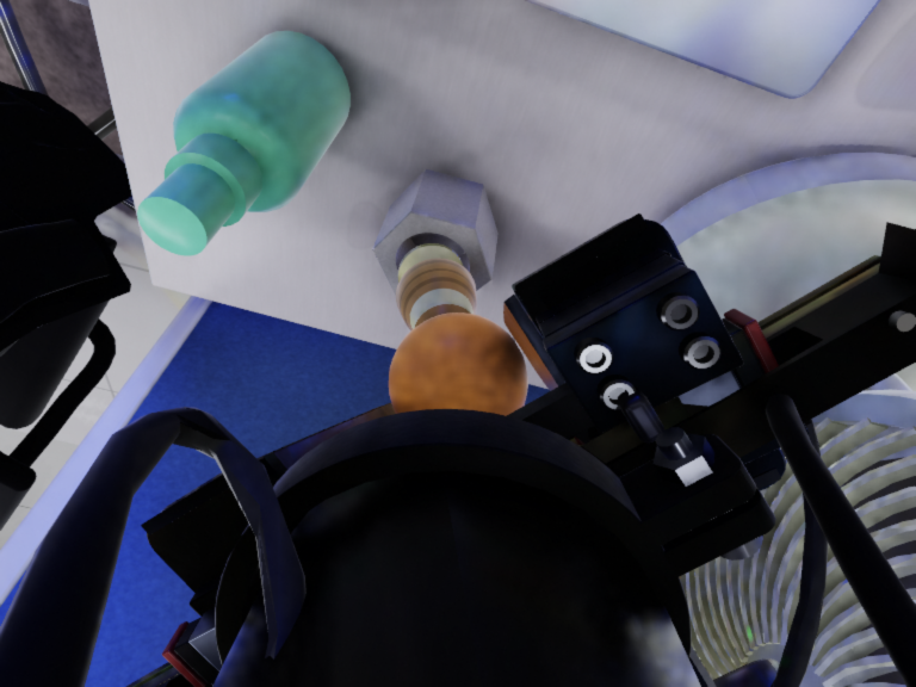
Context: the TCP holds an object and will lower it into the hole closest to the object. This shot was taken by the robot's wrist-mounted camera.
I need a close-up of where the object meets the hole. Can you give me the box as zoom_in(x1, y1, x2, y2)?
zoom_in(260, 180, 610, 530)
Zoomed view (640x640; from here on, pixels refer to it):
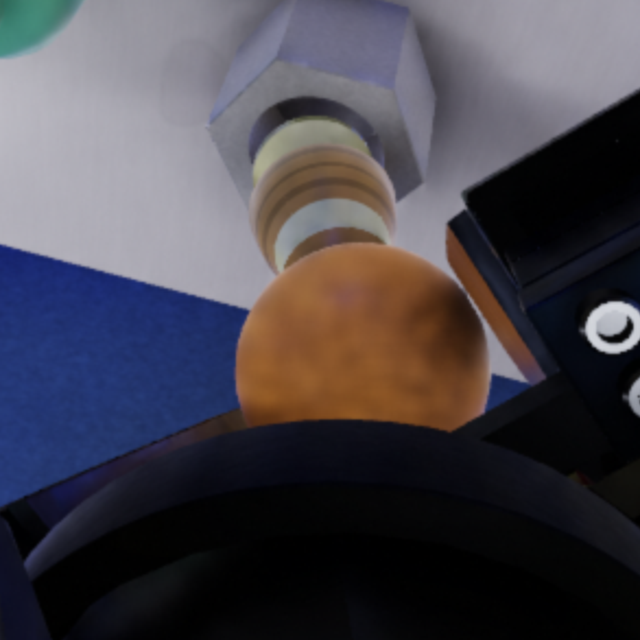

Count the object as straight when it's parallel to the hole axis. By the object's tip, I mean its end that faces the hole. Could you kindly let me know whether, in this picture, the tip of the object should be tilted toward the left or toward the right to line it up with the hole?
The tip should be tilted toward the right.

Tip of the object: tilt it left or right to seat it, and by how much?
Right by 12°

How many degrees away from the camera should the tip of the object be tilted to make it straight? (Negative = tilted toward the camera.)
-16°

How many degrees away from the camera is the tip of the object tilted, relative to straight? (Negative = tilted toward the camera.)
16°

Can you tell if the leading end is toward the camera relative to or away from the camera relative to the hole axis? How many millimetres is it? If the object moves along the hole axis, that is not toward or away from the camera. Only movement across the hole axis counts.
toward, 0.1 mm
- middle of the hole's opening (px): [315, 155]
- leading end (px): [313, 172]
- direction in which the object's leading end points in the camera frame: [-0.15, -0.53, 0.83]
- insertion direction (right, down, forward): [0.13, -0.70, 0.70]
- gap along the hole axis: 7.1 mm
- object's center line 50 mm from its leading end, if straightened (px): [275, 317]
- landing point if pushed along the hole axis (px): [317, 155]
